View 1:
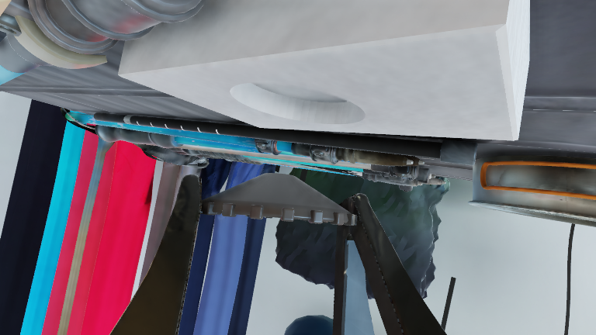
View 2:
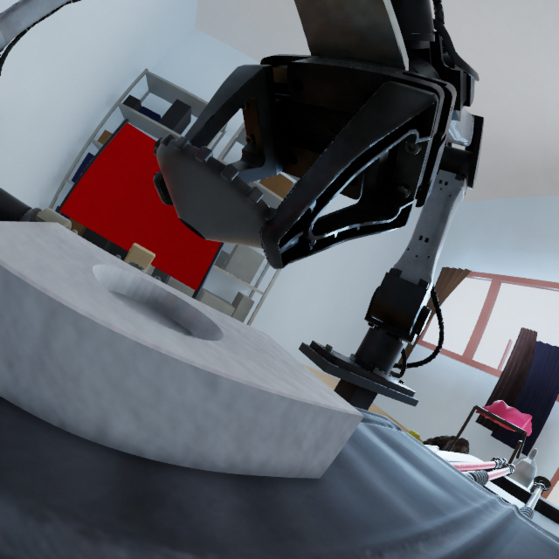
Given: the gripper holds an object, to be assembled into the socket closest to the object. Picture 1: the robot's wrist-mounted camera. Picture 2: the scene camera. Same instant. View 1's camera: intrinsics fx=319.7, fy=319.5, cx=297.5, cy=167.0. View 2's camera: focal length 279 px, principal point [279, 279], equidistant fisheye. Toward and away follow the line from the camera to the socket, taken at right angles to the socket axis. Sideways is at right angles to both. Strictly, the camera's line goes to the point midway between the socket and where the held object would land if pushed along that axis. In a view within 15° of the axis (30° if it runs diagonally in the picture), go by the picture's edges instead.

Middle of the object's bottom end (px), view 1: [279, 175]
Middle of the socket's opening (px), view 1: [297, 107]
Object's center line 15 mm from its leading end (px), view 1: [275, 219]
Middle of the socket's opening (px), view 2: [159, 300]
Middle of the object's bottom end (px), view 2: [192, 229]
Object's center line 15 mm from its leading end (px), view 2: [221, 193]
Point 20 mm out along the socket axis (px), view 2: [189, 244]
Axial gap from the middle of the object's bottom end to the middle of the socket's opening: 24.7 mm
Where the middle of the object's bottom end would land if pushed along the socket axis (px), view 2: [155, 297]
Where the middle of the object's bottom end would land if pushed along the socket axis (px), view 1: [292, 105]

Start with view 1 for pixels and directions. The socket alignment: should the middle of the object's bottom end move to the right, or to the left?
Right

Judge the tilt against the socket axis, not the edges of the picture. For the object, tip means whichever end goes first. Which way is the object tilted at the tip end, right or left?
Left

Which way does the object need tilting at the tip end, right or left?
Right

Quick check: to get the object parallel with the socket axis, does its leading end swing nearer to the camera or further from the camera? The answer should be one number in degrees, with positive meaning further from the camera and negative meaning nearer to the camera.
-6.2

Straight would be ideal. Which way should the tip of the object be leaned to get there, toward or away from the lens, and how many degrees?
Toward the lens, 6.2°

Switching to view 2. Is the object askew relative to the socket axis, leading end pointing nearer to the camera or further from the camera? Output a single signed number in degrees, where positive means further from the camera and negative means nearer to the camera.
-2.5

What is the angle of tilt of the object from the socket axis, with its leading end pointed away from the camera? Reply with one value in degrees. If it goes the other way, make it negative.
-2.5

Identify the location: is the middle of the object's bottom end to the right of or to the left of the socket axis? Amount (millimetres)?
Left, 1.6 mm
